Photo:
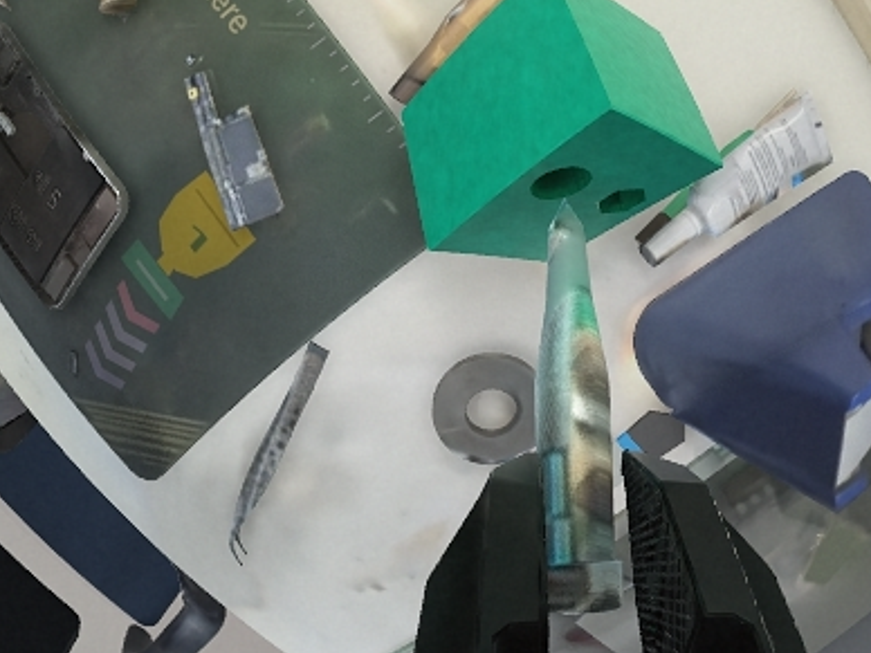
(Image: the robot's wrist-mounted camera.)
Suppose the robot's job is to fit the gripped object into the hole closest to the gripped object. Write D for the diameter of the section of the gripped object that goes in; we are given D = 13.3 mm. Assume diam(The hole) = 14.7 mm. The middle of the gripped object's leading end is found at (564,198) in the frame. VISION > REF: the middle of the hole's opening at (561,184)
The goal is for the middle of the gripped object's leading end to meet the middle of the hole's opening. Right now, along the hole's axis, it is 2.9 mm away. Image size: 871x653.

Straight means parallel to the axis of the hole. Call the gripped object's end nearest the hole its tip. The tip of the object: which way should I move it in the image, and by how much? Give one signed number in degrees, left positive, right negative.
11.2°

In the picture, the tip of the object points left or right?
right

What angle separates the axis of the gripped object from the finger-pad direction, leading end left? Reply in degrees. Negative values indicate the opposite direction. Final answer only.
+0.7

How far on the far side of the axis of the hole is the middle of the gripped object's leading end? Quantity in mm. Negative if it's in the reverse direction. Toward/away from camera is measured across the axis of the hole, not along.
+1.9

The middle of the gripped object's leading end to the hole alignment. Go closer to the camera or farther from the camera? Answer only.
closer

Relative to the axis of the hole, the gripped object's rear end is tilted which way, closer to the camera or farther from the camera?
closer

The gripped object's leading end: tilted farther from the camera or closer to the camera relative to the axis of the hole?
farther

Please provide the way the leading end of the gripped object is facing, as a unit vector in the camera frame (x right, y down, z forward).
[-0.01, -0.98, 0.22]

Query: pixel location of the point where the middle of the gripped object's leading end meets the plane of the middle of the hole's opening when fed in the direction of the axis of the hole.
(561,187)

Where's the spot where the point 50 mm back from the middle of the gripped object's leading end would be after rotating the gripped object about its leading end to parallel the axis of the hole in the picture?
(623,405)
